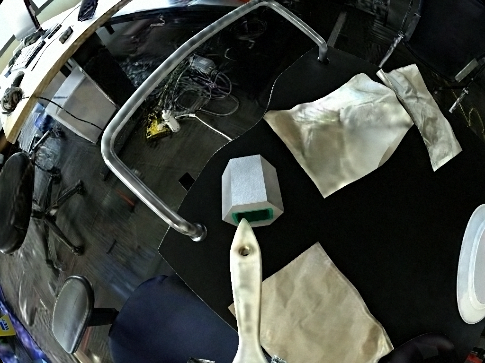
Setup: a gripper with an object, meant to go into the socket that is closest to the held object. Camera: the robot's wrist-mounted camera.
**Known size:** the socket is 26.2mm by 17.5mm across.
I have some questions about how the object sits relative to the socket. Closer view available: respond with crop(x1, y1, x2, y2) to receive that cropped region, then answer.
crop(160, 160, 310, 310)
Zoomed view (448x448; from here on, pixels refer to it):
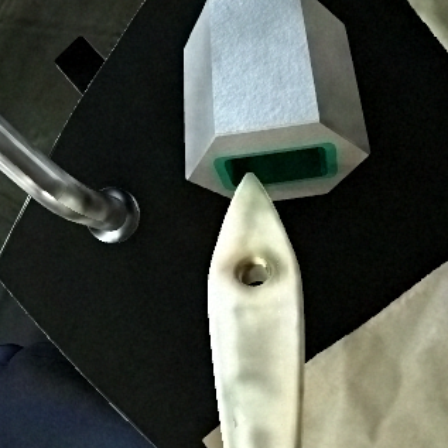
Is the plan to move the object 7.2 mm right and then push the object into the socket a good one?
No. Tilt the object's tail end 12° to the far side, pivoting on its leading end. Roll it 3° counterclockwise, as seen from its tail end. Then make that move, and push it straight in.
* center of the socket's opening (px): (277, 168)
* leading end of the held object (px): (251, 184)
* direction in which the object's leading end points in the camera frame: [-0.04, -0.66, 0.75]
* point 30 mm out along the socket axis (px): (288, 278)
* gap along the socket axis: 3.2 mm
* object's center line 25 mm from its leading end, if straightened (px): (258, 275)
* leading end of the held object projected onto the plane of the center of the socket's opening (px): (250, 173)
